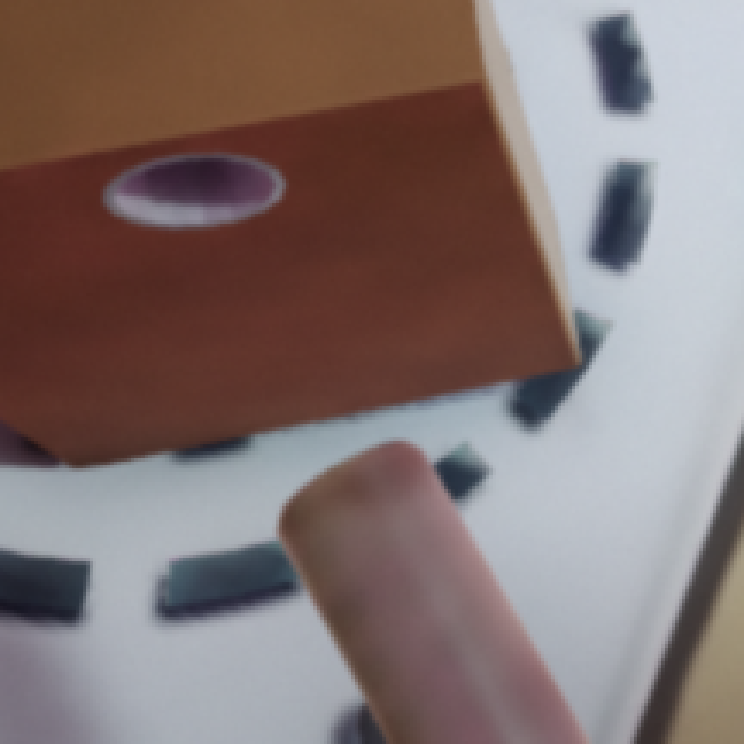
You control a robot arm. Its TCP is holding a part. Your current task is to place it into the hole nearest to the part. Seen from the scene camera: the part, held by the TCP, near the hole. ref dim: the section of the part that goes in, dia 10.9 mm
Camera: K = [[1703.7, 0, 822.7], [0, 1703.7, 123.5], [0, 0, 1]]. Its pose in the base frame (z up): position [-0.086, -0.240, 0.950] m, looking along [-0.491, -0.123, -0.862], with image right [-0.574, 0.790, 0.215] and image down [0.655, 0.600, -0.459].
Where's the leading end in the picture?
x=345, y=480

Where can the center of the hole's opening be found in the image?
x=196, y=192

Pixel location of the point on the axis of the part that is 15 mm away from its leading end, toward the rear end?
x=449, y=669

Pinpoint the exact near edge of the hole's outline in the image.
x=190, y=158

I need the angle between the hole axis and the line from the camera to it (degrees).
64°

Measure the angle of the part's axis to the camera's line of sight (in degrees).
75°

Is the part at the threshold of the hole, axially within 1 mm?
no

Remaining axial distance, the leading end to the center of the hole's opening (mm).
26.4 mm

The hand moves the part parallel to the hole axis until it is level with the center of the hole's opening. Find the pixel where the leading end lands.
x=308, y=143

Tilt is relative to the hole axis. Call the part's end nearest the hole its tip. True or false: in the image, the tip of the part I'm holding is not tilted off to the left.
False

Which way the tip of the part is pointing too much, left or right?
It points too much to the left.

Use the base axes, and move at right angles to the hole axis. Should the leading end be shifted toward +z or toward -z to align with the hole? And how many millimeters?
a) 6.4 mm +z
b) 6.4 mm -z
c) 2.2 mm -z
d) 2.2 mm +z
b

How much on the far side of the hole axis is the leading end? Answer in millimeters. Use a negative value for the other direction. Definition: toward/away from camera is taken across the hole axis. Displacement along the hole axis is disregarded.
-6.7

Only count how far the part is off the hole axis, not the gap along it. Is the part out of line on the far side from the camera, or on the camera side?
On the camera side, 6.7 mm.

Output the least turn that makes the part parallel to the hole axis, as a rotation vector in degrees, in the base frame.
[0, 0, -21]

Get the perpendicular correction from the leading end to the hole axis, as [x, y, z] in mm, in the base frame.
[6.6, -5.7, -6.4]

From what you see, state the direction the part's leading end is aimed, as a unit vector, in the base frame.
[-0.34, -0.94, 0.00]
